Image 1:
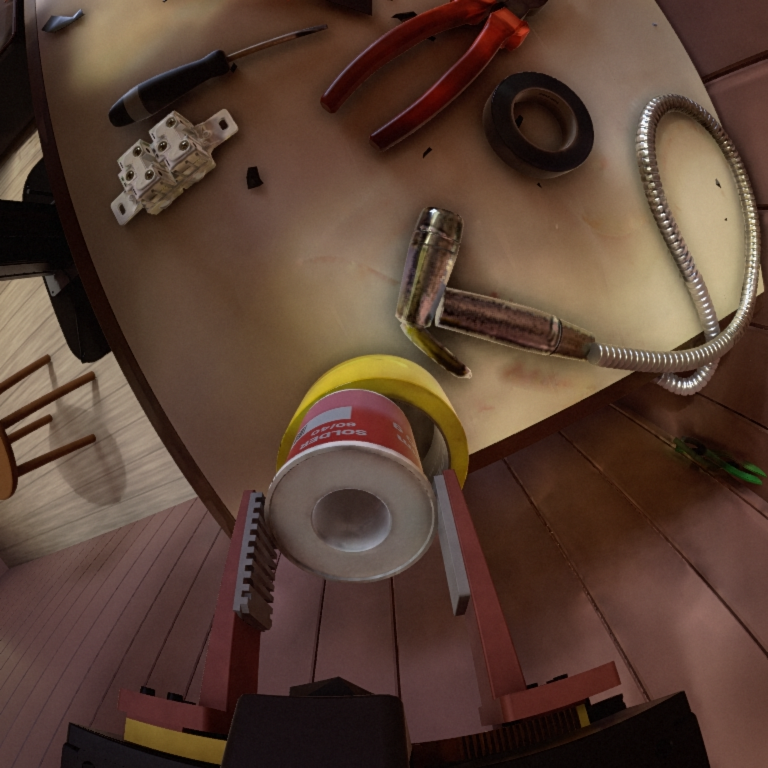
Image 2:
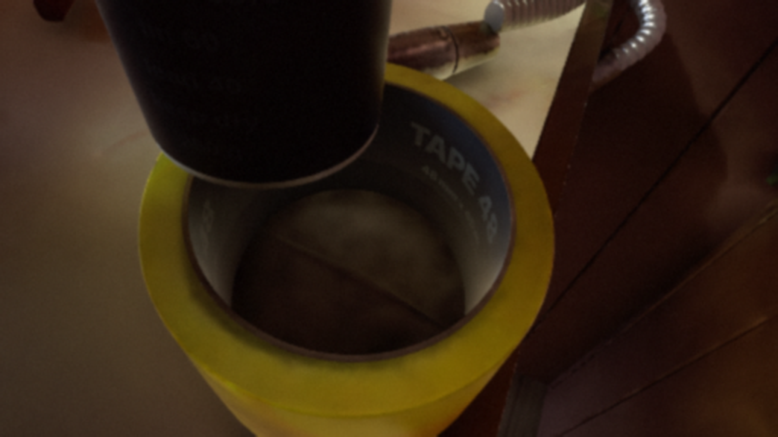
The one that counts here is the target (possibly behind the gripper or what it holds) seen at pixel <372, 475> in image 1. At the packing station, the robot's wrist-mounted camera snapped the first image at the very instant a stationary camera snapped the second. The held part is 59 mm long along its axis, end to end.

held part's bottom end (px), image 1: (355, 443)
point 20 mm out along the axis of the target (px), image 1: (371, 497)
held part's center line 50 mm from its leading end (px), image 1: (351, 508)
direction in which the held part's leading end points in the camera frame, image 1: [-0.04, -0.29, 0.96]
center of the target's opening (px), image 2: (355, 186)
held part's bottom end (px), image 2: (269, 105)
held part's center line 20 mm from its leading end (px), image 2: (258, 24)
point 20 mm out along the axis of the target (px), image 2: (357, 122)
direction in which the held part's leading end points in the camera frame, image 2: [-0.10, 0.60, 0.79]
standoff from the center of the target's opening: 11.9 mm
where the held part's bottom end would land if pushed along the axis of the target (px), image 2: (275, 142)
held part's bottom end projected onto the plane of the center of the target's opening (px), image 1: (356, 432)
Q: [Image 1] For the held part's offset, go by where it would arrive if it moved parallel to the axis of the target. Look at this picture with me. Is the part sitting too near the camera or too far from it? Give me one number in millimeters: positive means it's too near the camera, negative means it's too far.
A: +22.9 mm
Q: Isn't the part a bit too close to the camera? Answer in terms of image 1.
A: Yes
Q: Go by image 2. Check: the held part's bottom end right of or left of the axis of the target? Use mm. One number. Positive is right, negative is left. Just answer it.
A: -18.6
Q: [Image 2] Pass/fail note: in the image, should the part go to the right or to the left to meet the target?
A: To the right
